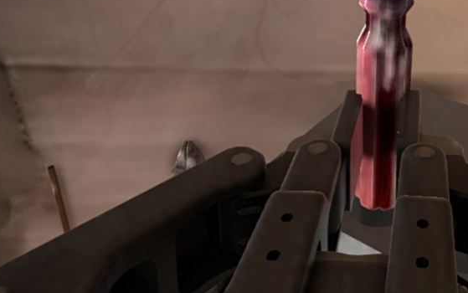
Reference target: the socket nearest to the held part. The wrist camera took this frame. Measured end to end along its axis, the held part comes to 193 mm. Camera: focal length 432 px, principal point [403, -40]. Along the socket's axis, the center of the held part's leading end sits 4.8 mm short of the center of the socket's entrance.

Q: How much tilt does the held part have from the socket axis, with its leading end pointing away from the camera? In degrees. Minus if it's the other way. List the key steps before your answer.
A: If it were straight, the held part would be seen about 47° from end-on
It's seen about 48° from end-on
Its rear end leans 48 - 47 = 1° further from the camera, so its leading end points nearer to the camera
Answer: -1
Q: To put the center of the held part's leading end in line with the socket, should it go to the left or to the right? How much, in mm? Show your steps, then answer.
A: Leading end at [379, 196], socket at [378, 202]
Gap along the axis ≈ 4.8 mm
Pushed straight in, it lands at [379, 206]
Its miss has a component of 1.0 px to the right
Scale that way ≈ 2.57 px/mm
Offset = 1.0 / 2.57 = 0.4 mm
Answer: Left, 0.4 mm
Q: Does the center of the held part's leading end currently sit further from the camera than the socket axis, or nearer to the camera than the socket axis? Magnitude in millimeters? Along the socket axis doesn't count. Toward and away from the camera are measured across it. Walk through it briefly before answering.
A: Leading end at [379, 196], socket at [378, 202]
Gap along the axis ≈ 4.8 mm
Pushed straight in, it lands at [379, 206]
Its miss has a component of 3.8 px nearer to the camera
Scale that way ≈ 2.05 px/mm
Offset = 3.8 / 2.05 = 1.9 mm
Answer: Nearer, 1.9 mm
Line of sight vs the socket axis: 46°
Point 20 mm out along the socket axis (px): [379, 159]
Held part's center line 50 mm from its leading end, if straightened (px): [380, 79]
